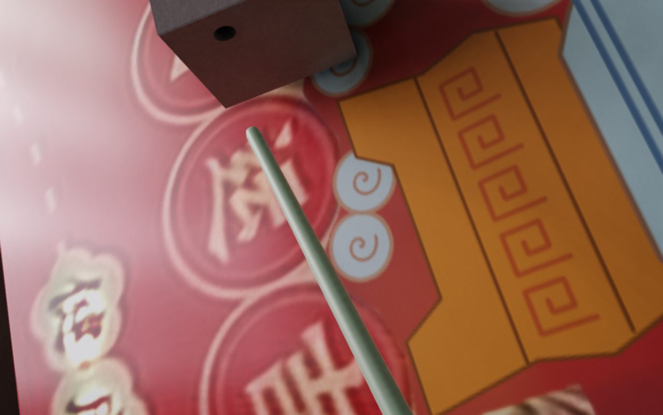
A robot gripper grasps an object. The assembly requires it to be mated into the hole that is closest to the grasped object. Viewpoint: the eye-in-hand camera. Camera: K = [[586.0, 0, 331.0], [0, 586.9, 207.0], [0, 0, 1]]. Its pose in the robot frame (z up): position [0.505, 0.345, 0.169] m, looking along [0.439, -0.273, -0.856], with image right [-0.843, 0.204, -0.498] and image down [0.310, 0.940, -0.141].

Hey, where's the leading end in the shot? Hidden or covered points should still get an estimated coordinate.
(250,129)

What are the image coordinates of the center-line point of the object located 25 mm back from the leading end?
(286,198)

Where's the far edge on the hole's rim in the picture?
(226,40)

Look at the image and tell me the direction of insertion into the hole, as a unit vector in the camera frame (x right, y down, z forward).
[-0.28, -0.91, 0.31]

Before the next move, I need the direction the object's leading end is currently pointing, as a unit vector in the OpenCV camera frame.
[-0.42, -0.73, 0.54]

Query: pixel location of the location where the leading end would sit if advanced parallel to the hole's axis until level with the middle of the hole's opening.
(222,26)

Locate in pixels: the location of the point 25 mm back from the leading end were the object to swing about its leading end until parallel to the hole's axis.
(274,215)

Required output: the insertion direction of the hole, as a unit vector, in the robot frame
[0.10, -1.00, 0.00]

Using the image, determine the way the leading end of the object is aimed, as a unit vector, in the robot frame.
[0.36, -0.92, -0.15]

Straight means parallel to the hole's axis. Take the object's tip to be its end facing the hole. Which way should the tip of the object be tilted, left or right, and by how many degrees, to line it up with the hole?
Right, 9 degrees

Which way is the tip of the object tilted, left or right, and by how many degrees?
Left, 9 degrees

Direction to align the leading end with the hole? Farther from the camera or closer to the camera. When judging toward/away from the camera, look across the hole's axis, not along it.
Farther

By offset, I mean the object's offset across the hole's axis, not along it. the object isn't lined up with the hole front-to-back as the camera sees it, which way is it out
forward, toward the camera

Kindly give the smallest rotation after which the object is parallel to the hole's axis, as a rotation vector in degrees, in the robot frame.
[-9, -1, -16]

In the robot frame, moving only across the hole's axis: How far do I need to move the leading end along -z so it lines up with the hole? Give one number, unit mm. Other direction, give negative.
3.1

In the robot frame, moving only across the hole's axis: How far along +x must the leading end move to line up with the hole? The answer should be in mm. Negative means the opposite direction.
1.7

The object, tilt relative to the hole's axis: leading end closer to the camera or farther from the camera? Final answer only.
Farther

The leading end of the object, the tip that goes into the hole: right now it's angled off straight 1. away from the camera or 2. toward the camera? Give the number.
1
